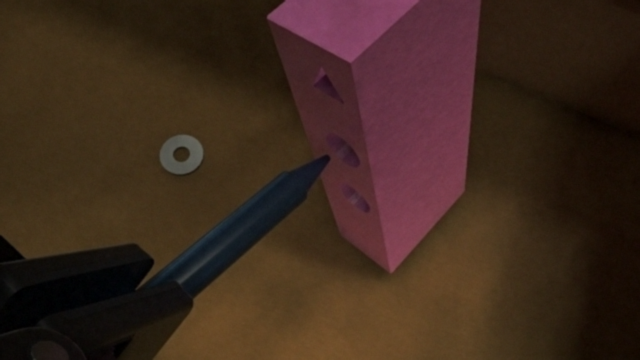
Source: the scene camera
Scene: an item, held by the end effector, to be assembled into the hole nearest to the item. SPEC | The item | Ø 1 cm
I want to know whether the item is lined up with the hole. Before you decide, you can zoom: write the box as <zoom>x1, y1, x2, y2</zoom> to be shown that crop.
<zoom>230, 90, 420, 280</zoom>
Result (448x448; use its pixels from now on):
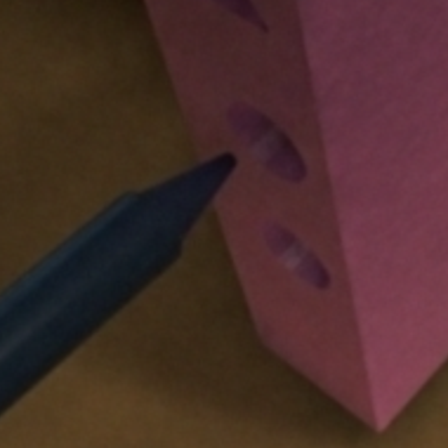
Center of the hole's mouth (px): (266, 142)
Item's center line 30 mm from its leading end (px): (50, 311)
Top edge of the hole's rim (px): (228, 104)

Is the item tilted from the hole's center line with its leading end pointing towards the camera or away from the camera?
Away

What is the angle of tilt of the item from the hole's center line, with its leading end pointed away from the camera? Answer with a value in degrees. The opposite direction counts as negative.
13

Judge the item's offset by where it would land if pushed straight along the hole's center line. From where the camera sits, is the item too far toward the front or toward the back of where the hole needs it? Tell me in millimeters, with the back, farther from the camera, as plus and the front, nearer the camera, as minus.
+4 mm
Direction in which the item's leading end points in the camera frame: [0.66, -0.57, 0.49]
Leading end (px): (232, 157)

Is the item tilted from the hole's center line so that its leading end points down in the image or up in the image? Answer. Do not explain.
Down

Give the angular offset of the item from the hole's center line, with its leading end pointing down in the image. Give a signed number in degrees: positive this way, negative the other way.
3
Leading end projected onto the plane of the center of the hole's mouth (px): (248, 142)
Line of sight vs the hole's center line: 69°
